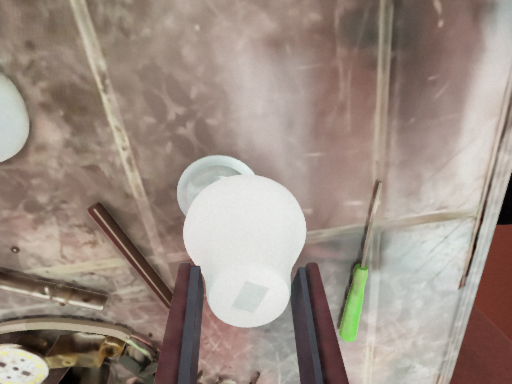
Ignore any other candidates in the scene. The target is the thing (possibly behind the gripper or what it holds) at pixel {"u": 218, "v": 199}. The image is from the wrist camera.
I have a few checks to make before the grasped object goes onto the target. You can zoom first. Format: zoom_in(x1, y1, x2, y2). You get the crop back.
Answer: zoom_in(140, 150, 360, 370)
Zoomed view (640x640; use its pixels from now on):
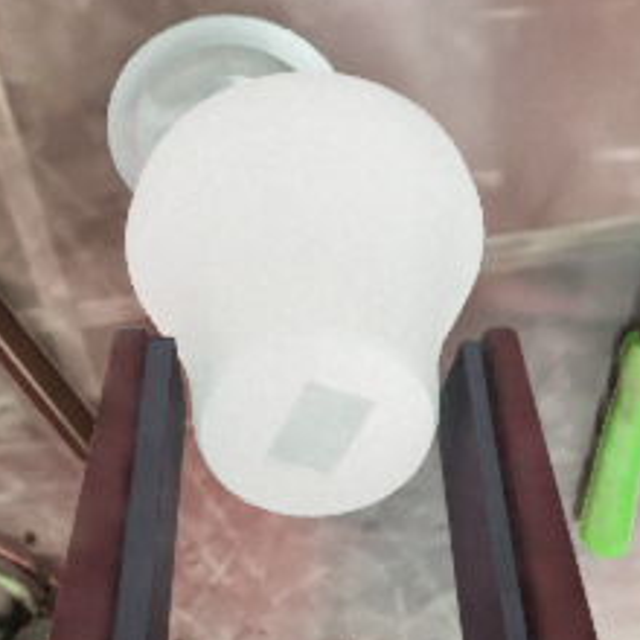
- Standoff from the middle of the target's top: 29.8 mm
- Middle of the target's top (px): x=229, y=144
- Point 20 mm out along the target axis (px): x=222, y=191
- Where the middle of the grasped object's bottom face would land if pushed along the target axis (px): x=302, y=150
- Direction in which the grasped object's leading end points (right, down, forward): [-0.07, -0.42, 0.91]

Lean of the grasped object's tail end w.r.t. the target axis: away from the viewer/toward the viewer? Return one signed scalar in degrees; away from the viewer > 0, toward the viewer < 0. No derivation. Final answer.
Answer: 1
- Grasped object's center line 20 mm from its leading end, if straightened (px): x=308, y=293
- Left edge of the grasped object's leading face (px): x=134, y=219
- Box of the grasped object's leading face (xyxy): [135, 68, 471, 357]
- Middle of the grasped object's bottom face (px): x=305, y=225
